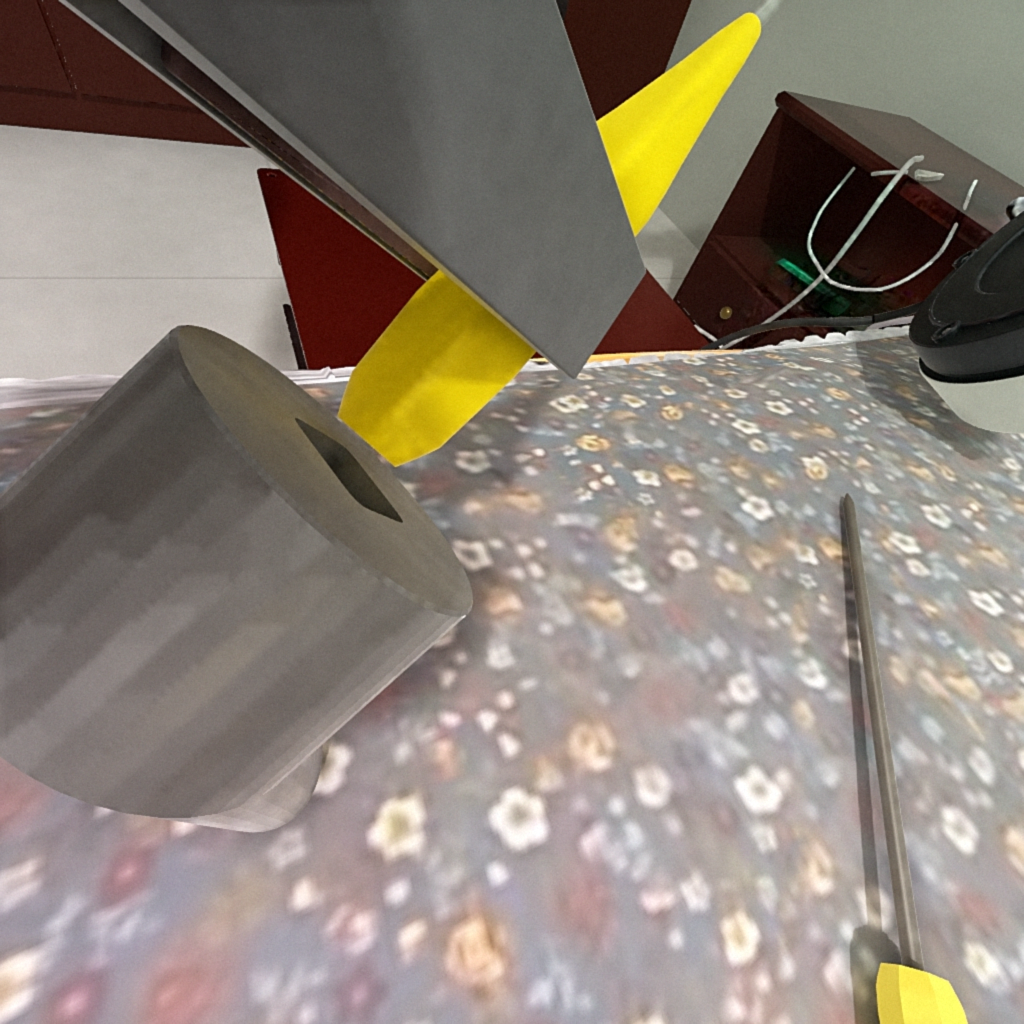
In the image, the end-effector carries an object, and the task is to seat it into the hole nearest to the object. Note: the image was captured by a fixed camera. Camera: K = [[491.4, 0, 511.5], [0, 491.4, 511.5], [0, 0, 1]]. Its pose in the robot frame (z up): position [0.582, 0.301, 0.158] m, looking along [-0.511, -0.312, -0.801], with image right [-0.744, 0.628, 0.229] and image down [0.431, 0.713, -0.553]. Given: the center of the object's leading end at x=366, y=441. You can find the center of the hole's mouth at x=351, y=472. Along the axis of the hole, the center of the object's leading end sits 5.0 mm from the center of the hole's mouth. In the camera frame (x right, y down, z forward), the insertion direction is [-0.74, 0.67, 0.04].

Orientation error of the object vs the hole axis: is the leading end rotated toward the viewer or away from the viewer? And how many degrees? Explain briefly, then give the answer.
Leading end at x=366, y=441
50 mm back along its center line: x=567, y=225
If it were straight, that would be at x=598, y=227
The difference has a component of 20.5 px away from the viewer
At about 2.69 px/mm, that's 20.5 / 2.69 = 7.6 mm
Its tail end leans asin(7.6 / 50) = 9° that way, so its leading end points toward the viewer
Answer: 9° toward

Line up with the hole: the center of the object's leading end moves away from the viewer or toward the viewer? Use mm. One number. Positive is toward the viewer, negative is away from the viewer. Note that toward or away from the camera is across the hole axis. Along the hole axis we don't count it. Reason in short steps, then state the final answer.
Leading end at x=366, y=441, hole at x=351, y=472
Gap along the axis ≈ 5.0 mm
Pushed straight in, it lands at x=343, y=462
Its miss has a component of 1.2 px away from the viewer
Scale that way ≈ 1.34 px/mm
Offset = 1.2 / 1.34 = 0.9 mm
Answer: 0.9

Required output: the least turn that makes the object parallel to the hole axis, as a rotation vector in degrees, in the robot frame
[-5, 5, -7]

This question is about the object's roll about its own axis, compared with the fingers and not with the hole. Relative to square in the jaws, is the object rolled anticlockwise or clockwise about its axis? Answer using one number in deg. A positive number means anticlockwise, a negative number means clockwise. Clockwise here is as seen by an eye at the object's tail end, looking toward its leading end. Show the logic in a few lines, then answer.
Across its leading end, its midline runs from x=343, y=421 to x=386, y=459
Square in the fingers, that would run from x=348, y=426 to x=381, y=455
So it's rolled about 16° clockwise
Answer: -16

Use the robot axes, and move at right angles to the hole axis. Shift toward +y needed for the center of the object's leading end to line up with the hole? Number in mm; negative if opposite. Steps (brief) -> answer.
Move toward the bottom of the picture ≈ 1.9 mm, along [-0.32, 0.82, -0.47]
Move away from the viewer ≈ -0.9 mm, along [-0.47, -0.57, -0.68]
y: 1.9 × 0.82 + -0.9 × -0.57 = 2.1 mm
Answer: 2.1

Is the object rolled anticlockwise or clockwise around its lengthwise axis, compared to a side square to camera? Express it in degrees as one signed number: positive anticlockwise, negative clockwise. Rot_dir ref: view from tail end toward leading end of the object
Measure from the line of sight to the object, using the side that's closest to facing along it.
35

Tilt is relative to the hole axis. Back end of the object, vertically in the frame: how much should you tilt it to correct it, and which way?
4°, down

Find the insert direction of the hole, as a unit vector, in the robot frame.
[0.82, 0.00, -0.57]

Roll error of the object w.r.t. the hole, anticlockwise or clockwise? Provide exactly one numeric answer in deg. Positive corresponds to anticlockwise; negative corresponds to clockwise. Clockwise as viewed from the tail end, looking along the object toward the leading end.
-19

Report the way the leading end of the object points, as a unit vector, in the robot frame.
[0.86, 0.15, -0.49]

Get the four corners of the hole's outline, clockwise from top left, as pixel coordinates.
x=288, y=412, x=346, y=447, x=407, y=525, x=357, y=504

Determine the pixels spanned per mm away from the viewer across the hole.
1.3

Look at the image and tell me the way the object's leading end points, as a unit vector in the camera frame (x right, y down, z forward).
[-0.66, 0.75, -0.09]

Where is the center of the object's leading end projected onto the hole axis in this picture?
x=374, y=451

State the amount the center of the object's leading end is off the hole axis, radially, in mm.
2.1
